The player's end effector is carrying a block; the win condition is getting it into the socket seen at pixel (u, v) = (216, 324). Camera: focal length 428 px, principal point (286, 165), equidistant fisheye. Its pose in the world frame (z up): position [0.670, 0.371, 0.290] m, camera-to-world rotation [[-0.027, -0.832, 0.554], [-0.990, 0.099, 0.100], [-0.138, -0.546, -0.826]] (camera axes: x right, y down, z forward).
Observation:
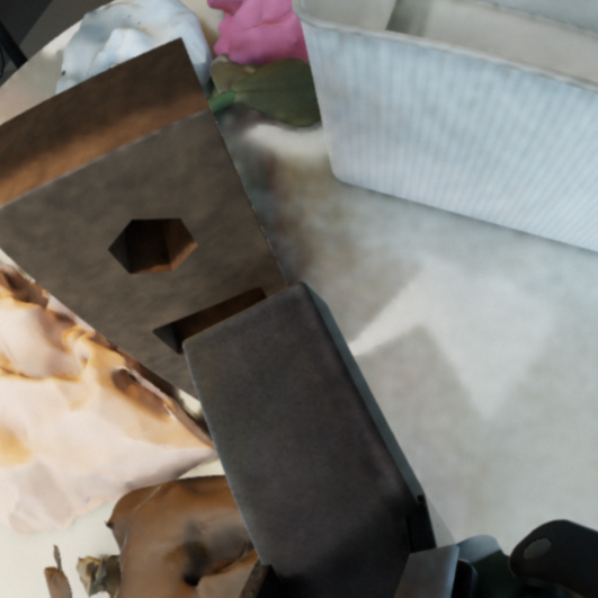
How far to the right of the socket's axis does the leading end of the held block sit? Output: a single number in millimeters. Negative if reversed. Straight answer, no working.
14.9
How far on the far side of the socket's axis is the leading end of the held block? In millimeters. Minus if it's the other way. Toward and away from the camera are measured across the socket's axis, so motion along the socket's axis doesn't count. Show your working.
Leading end at (254, 320), socket at (216, 324)
Gap along the axis ≈ 19.2 mm
Pushed straight in, it lands at (239, 279)
Its miss has a component of 35.4 px to the near side
Scale that way ≈ 1.26 px/mm
Offset = 35.4 / 1.26 = 28.1 mm
Answer: -28.1
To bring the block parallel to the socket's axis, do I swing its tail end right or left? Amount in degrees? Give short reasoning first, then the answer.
Leading end at (254, 320)
50 mm back along its center line: (308, 447)
If it were straight, that would be at (306, 446)
The difference has a component of 2.7 px right
At about 3.18 px/mm, that's 2.7 / 3.18 = 0.8 mm
Its tail end leans asin(0.8 / 50) = 1° that way, so its leading end points left
Answer: left, 1 degree
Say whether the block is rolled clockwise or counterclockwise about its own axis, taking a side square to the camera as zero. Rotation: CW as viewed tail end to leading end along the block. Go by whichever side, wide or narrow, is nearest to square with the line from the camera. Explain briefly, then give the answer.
Across its leading end, its midline runs from (200, 347) to (313, 289)
Square to the camera, that would run from (192, 342) to (316, 296)
So it's rolled about 17° counterclockwise
Answer: counterclockwise
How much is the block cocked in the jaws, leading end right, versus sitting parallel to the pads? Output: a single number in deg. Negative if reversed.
1
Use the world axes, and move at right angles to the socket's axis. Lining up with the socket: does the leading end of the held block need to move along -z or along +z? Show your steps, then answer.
Move right ≈ -14.9 mm, along [0.33, -0.93, -0.17]
Move to the far side ≈ 28.1 mm, along [-0.25, 0.08, -0.96]
z: -14.9 × -0.17 + 28.1 × -0.96 = -24.4 mm
Answer: -z
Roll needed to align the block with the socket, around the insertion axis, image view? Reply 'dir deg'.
cw 11
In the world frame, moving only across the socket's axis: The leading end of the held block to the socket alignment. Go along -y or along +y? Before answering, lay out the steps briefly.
Move right ≈ -14.9 mm, along [0.33, -0.93, -0.17]
Move to the far side ≈ 28.1 mm, along [-0.25, 0.08, -0.96]
y: -14.9 × -0.93 + 28.1 × 0.08 = 16.1 mm
Answer: +y
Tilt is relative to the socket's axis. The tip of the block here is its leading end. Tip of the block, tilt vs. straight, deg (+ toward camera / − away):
6°
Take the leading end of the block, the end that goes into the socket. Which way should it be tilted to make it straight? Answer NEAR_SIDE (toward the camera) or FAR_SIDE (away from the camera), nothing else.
FAR_SIDE
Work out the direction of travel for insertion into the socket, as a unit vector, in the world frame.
[0.91, 0.36, -0.21]
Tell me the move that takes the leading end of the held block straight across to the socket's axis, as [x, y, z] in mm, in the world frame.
[-12.0, 16.2, -24.6]
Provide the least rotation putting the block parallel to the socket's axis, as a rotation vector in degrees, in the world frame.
[-2, 5, 0]
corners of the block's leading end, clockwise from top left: (179, 339), (300, 276), (324, 299), (218, 354)
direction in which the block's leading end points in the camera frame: [-0.37, -0.67, 0.64]
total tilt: 6 degrees
